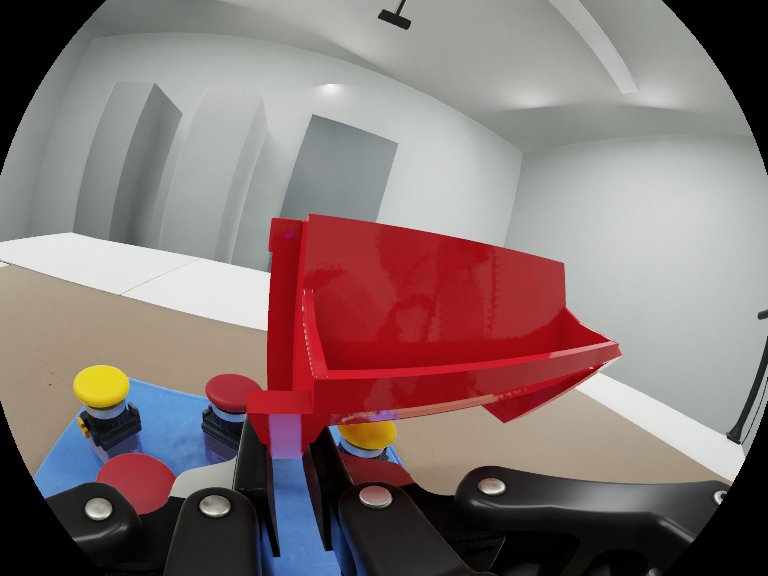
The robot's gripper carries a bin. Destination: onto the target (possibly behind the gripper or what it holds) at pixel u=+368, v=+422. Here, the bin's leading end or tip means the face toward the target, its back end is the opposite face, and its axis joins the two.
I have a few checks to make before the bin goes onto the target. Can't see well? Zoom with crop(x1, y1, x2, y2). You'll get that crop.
crop(200, 110, 610, 520)
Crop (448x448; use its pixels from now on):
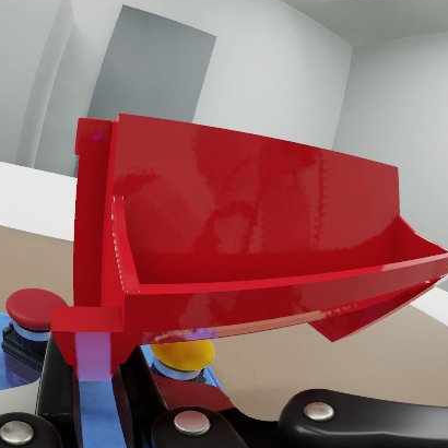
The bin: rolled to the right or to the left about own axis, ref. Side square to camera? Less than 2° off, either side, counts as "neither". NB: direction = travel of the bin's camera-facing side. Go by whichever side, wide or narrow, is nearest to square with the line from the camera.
Right
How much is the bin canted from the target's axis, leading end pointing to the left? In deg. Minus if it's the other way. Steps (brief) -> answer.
Leading end at (182, 283)
50 mm back along its center line: (193, 191)
If it were straight, that would be at (207, 194)
The difference has a component of 14.0 px to the left
At about 2.0 px/mm, that's 14.0 / 2.0 = 7.0 mm
Its back end leans asin(7.0 / 50) = 8° that way, so its leading end points to the right
Final answer: -8
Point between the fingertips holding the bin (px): (93, 358)
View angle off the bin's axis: 65°
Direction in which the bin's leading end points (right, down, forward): [-0.13, 0.98, 0.13]
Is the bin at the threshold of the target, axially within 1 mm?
No
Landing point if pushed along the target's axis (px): (167, 337)
